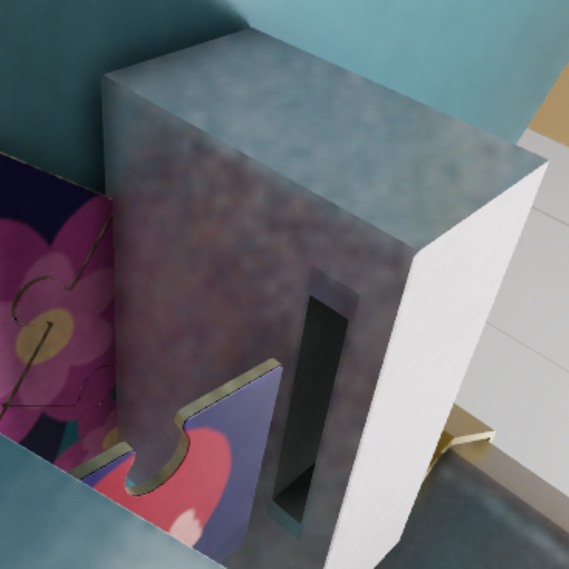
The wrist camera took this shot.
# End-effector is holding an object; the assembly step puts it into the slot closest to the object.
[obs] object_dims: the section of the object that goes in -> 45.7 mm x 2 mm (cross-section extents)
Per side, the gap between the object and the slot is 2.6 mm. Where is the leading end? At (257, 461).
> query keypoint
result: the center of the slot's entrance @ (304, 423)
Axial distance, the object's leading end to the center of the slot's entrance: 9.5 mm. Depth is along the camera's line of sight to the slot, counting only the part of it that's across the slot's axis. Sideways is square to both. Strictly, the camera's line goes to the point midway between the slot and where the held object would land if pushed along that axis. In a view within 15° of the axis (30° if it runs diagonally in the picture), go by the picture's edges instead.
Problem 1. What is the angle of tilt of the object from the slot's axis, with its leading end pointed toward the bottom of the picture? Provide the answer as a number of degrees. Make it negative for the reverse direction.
4.7

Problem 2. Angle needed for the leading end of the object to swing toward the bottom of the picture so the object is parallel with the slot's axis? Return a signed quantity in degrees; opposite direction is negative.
-4.7

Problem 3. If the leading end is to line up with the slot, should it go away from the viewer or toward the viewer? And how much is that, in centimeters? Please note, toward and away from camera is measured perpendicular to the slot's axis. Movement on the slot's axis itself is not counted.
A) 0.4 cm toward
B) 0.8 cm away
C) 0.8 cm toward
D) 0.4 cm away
A

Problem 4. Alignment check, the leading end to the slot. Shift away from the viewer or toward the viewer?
Toward

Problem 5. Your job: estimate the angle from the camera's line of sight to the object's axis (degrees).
59.2

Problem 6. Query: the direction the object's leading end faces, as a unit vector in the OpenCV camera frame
[0.73, -0.37, 0.58]

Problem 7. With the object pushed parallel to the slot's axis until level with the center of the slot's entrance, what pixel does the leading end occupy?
(295, 430)
